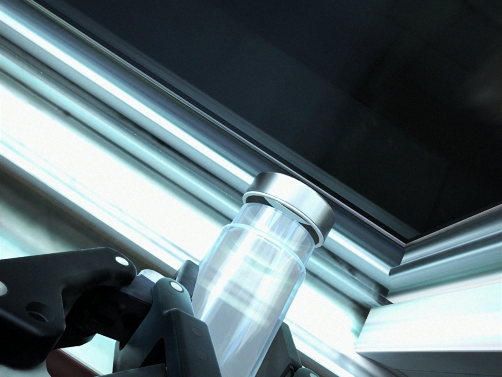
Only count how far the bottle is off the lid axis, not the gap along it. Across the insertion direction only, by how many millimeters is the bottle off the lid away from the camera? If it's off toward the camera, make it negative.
-5.1 mm

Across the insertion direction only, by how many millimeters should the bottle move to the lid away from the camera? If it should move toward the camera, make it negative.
+5.1 mm

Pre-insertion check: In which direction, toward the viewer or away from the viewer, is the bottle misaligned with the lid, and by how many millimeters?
Toward the viewer, 5.1 mm

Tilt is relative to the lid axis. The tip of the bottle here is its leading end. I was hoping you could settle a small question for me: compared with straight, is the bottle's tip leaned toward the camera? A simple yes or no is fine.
No

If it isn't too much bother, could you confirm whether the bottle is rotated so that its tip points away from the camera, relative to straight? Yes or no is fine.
Yes

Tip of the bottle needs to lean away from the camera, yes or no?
No
